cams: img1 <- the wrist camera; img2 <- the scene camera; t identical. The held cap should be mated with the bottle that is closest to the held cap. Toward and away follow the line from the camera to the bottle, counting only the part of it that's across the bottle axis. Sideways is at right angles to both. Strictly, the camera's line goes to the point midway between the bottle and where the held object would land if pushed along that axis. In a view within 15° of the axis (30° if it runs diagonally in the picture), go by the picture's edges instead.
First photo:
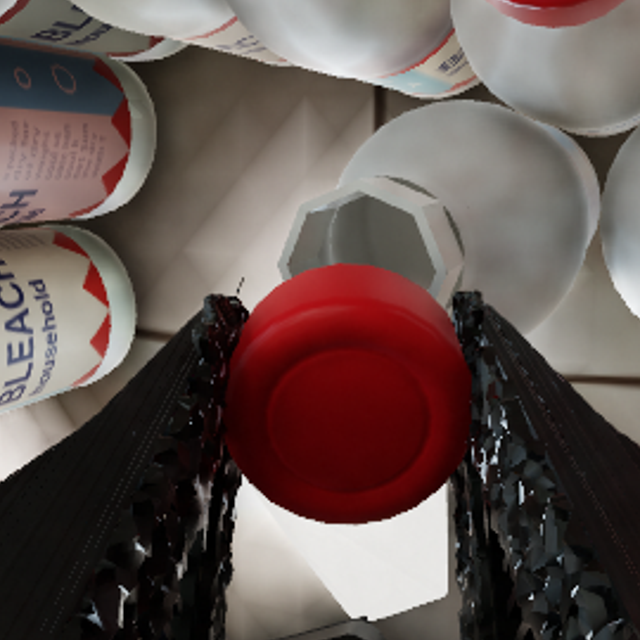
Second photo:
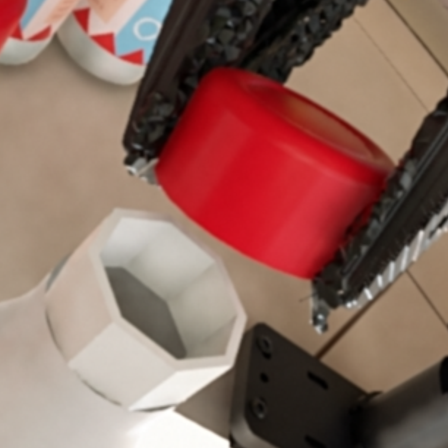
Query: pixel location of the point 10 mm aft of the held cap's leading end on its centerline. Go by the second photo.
[294, 148]
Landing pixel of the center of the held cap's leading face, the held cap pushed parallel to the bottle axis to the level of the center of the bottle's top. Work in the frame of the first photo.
[369, 359]
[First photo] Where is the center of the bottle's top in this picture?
[359, 269]
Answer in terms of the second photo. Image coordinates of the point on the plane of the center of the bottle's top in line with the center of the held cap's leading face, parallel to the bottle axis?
[215, 248]
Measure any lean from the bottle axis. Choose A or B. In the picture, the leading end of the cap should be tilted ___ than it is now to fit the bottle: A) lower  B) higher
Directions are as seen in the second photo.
B
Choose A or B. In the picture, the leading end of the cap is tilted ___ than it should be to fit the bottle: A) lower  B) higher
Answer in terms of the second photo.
A
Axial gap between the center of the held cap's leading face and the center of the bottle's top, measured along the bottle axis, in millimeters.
8 mm
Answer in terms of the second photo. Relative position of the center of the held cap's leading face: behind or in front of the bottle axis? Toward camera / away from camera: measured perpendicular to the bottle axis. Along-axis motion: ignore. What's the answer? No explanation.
Behind
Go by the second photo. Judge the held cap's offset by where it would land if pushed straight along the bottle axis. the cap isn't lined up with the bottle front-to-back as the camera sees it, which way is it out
back, away from the camera
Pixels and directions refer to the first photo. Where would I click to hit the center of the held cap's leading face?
[348, 375]
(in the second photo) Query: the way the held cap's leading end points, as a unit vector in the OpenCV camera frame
[-0.50, 0.78, 0.39]
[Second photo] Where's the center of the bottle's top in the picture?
[172, 286]
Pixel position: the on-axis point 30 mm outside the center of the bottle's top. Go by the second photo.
[353, 133]
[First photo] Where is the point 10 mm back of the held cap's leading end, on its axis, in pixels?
[347, 408]
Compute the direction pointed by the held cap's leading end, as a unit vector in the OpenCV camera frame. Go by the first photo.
[0.04, -0.06, 1.00]
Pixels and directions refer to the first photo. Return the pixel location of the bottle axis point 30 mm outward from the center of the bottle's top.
[259, 308]
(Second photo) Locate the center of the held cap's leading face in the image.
[256, 213]
